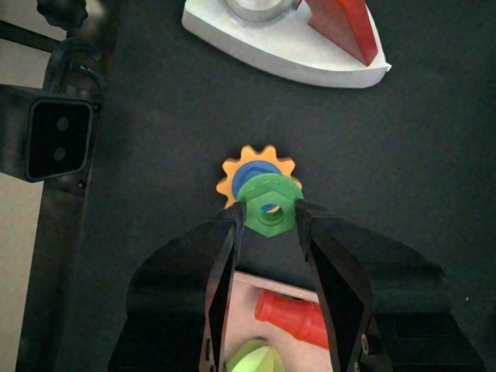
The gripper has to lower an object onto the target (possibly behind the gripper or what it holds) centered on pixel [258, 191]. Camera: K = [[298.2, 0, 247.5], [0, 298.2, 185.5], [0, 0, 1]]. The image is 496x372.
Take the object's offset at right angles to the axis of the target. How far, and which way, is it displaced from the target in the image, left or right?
5.6 mm right

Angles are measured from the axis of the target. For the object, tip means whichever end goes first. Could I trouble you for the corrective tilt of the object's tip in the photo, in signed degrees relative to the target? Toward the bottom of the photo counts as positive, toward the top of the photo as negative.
+16°

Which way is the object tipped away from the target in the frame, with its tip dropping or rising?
rising
